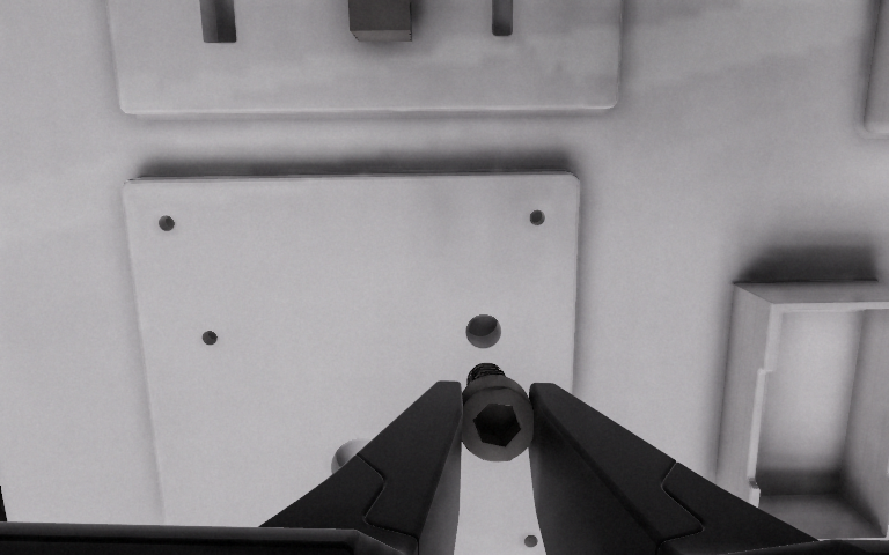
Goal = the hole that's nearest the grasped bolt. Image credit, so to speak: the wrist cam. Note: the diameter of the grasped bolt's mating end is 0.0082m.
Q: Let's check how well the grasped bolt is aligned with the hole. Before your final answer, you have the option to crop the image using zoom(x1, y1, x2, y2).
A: zoom(380, 270, 590, 480)
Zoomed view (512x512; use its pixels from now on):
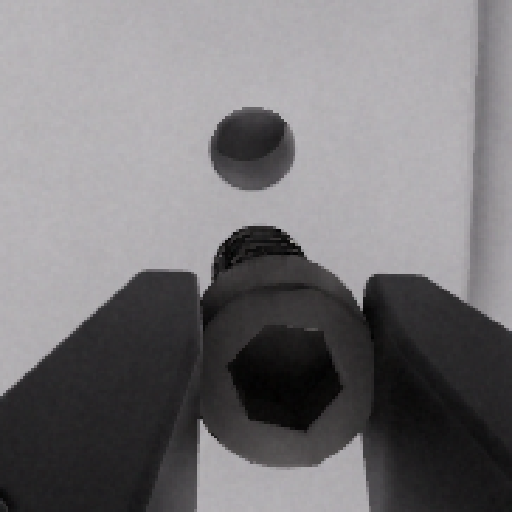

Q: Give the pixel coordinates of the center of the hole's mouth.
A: (252, 149)

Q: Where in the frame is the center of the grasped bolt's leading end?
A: (259, 271)

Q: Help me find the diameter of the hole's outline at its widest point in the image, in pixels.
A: 85 px

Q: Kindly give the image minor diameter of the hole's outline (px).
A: 81 px

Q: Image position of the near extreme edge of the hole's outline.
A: (243, 109)

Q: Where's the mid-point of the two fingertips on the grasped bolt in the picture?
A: (257, 344)

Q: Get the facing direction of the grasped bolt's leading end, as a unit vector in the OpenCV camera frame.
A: [0.00, -0.08, 1.00]

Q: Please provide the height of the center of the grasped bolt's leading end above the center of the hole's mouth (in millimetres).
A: 31 mm

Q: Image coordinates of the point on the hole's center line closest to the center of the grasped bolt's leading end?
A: (282, 261)

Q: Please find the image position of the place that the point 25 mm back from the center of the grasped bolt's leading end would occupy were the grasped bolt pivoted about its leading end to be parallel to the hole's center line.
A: (290, 413)

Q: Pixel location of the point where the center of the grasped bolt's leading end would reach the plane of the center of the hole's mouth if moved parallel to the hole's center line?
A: (233, 157)

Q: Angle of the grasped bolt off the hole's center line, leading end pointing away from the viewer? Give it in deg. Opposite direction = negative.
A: 9

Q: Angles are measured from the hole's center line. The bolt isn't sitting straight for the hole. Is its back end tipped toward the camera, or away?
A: Toward

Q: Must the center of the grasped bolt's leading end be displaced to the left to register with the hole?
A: No

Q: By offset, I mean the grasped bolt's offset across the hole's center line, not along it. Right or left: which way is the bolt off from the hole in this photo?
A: It's off to the left.

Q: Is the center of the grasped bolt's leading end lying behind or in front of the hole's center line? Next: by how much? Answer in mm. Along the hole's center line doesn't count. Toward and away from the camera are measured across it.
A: 0 mm
